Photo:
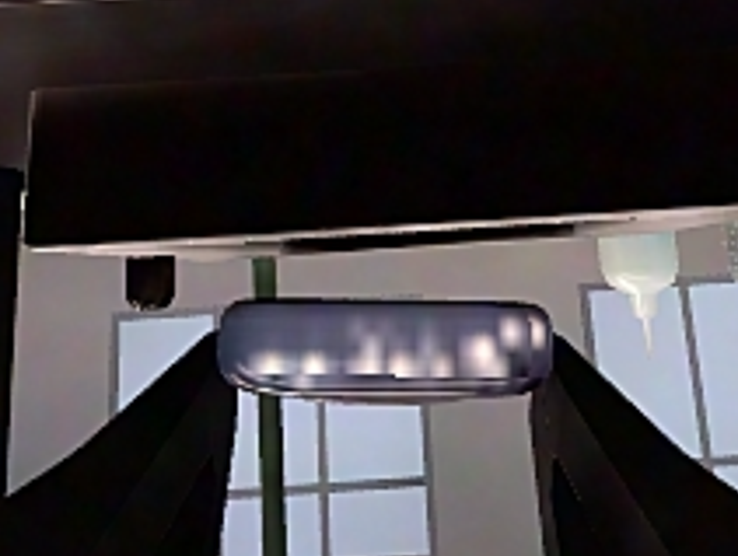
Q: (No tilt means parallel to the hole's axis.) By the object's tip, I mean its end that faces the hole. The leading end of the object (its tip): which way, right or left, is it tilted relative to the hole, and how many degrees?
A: Right, 4°
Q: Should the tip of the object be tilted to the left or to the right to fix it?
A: The tip should be tilted to the left.
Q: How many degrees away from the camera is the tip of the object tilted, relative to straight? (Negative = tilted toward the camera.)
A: 4°
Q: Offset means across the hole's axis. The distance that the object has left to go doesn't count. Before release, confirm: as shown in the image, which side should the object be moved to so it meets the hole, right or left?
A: Right
